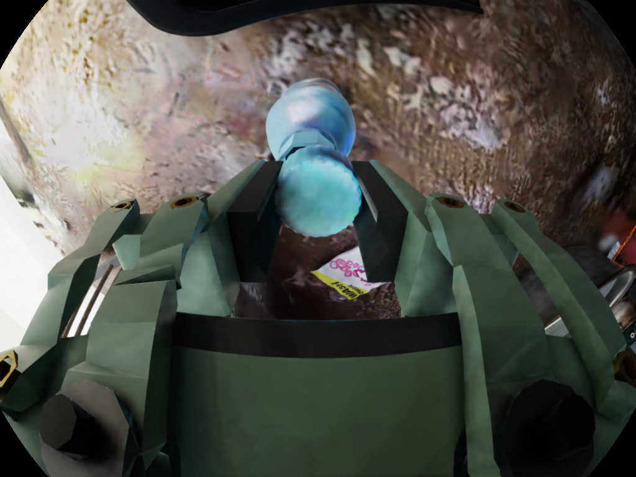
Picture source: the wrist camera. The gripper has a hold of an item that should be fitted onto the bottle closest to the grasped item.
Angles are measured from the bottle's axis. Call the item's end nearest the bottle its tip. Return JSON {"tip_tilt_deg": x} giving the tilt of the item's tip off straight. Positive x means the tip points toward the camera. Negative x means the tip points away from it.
{"tip_tilt_deg": -5}
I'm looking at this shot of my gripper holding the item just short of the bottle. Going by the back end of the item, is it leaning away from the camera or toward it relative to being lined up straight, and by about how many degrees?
Toward the camera, 5°
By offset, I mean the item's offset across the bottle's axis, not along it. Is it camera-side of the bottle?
No.
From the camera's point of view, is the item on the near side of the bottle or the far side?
The far side.
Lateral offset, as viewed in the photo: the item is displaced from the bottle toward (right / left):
Right
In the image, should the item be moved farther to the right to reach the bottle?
No
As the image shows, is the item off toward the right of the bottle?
Yes
